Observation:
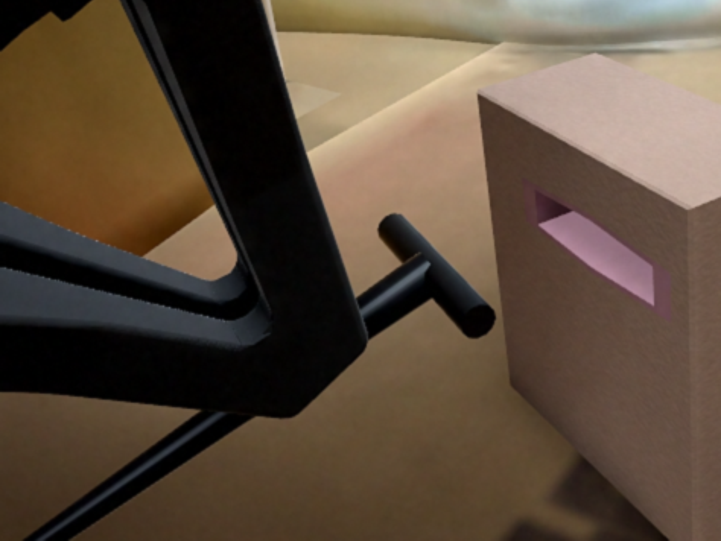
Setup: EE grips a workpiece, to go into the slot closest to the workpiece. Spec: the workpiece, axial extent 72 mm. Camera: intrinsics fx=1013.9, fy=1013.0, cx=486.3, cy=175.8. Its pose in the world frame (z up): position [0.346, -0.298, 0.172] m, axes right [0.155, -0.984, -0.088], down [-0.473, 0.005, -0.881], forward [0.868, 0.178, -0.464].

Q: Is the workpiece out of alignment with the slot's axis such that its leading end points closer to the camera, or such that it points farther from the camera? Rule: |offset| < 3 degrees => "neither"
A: Closer

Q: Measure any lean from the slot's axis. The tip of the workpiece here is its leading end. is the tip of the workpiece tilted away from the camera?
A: no

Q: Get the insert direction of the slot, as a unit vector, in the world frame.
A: [0.63, -0.78, 0.00]

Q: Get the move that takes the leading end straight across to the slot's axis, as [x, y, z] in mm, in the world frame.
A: [2.6, 2.2, -8.8]

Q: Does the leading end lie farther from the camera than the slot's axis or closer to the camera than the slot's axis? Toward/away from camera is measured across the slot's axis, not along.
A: Closer

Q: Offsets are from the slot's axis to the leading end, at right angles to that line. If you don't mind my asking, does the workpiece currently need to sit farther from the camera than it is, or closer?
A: farther

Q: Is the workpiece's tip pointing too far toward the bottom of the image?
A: No

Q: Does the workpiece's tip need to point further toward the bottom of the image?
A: Yes

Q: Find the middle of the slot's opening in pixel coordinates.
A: (590, 243)

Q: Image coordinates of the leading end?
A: (446, 260)

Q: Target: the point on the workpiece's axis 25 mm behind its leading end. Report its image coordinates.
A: (288, 371)

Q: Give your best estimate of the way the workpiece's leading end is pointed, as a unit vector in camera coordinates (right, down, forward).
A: [0.81, -0.55, 0.20]

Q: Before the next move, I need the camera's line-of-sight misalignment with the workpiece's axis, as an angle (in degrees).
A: 83

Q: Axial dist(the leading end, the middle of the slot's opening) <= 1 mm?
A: No

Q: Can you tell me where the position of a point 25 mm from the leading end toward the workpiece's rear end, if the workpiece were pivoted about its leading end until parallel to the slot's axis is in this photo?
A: (269, 328)

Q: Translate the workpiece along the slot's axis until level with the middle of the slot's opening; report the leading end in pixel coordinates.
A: (601, 201)
